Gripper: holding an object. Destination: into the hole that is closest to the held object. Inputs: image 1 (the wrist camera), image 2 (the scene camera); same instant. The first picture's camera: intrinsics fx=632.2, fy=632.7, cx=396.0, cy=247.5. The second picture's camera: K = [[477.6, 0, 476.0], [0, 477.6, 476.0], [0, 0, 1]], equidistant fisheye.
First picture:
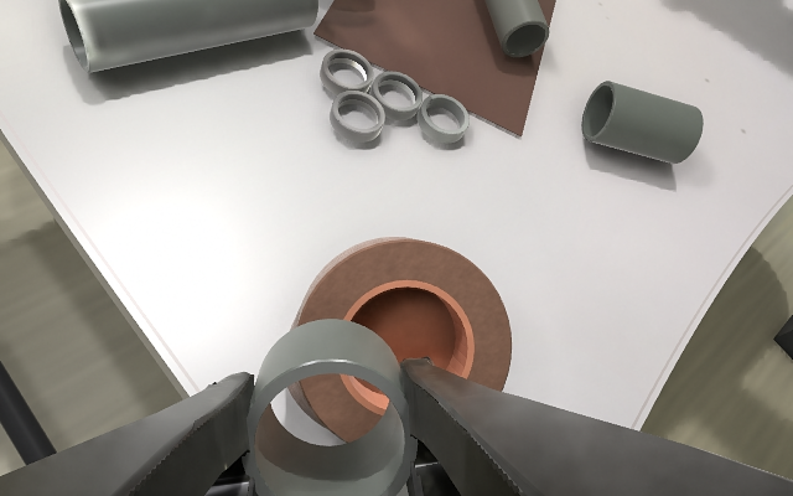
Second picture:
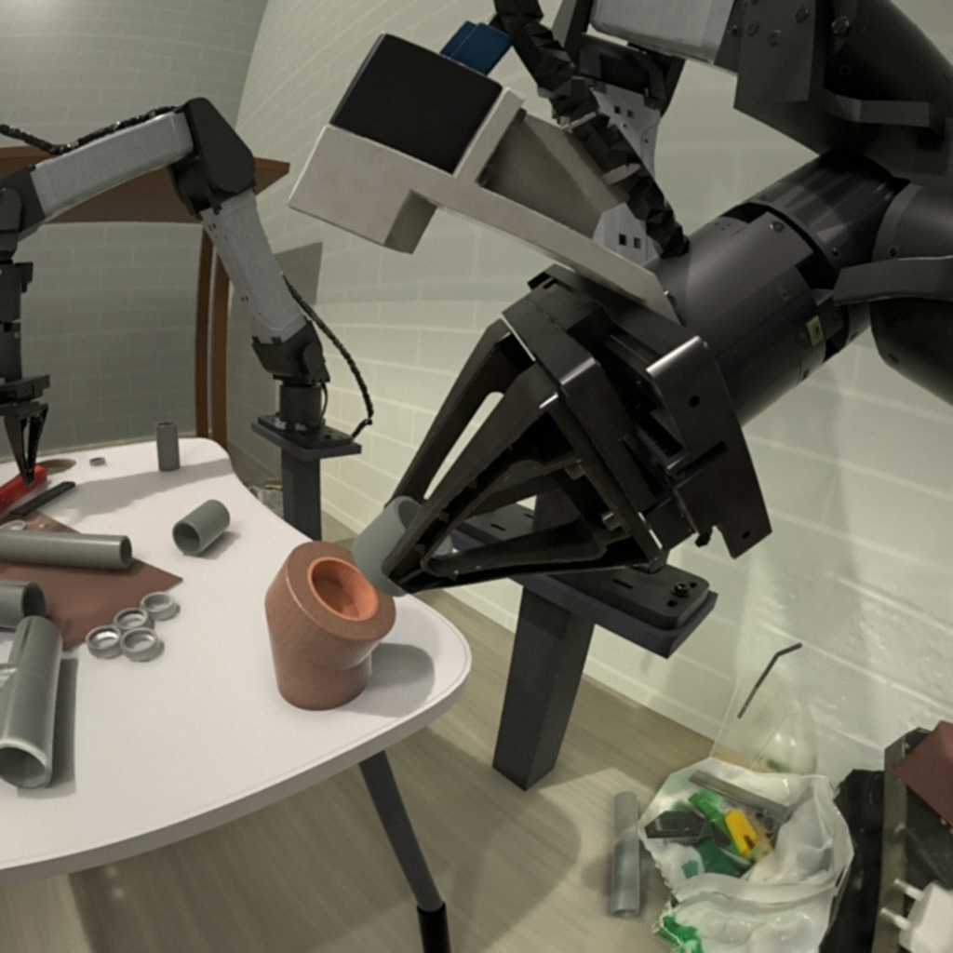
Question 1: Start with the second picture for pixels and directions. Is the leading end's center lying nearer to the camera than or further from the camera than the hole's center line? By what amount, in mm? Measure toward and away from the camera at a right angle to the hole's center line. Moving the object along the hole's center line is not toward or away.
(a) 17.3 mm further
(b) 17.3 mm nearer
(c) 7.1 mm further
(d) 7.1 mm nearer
b
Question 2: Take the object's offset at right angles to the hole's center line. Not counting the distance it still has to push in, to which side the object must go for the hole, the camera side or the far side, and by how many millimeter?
To the far side, 17.3 mm.
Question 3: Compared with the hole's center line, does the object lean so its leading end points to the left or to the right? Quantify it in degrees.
Left, 7°
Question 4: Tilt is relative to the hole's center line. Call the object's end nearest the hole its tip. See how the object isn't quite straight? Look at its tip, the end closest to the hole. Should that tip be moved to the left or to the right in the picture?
Right
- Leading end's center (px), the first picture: [330, 388]
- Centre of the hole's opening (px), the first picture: [406, 349]
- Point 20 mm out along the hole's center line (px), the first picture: [420, 370]
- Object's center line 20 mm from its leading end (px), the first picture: [330, 439]
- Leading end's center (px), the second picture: [382, 565]
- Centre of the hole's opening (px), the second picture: [343, 587]
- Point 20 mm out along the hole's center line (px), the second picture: [368, 556]
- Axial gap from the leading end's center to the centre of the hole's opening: 32.3 mm
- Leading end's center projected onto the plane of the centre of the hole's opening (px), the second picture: [338, 619]
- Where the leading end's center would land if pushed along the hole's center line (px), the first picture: [327, 351]
